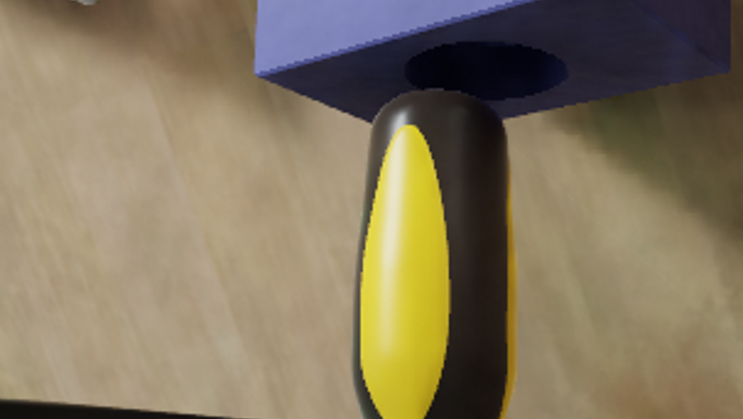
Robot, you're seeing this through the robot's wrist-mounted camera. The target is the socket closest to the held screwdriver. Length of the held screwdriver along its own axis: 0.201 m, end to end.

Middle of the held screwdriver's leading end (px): (438, 101)
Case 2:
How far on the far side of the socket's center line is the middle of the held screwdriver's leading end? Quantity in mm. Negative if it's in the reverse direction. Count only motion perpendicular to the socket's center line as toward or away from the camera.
1.7
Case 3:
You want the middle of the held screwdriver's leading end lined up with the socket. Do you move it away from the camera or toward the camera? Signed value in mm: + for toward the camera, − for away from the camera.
1.7
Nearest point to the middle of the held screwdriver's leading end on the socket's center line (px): (484, 98)
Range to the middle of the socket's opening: 21.3 cm
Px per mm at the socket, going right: 5.7
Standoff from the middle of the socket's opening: 4.7 mm
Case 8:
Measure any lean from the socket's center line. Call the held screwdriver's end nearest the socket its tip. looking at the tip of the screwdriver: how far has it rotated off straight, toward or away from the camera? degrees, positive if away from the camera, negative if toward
+3.7°
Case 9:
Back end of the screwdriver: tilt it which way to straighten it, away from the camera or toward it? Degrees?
Away from the camera, 3.7°
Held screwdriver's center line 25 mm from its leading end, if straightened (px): (435, 240)
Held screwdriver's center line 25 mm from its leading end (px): (435, 237)
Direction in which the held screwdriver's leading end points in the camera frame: [0.03, -0.97, 0.26]
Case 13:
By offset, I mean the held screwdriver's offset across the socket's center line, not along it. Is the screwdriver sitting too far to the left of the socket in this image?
Yes
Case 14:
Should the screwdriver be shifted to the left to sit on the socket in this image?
No
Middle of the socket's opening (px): (484, 73)
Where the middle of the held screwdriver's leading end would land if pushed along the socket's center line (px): (439, 76)
